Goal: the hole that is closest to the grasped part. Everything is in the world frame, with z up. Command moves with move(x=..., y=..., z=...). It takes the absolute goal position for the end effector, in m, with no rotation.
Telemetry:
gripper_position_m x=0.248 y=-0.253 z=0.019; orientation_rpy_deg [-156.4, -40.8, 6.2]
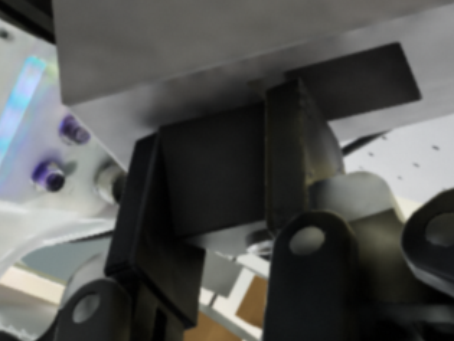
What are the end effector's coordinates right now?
x=0.248 y=-0.253 z=0.019
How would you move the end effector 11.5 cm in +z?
move(x=0.248, y=-0.253, z=0.134)
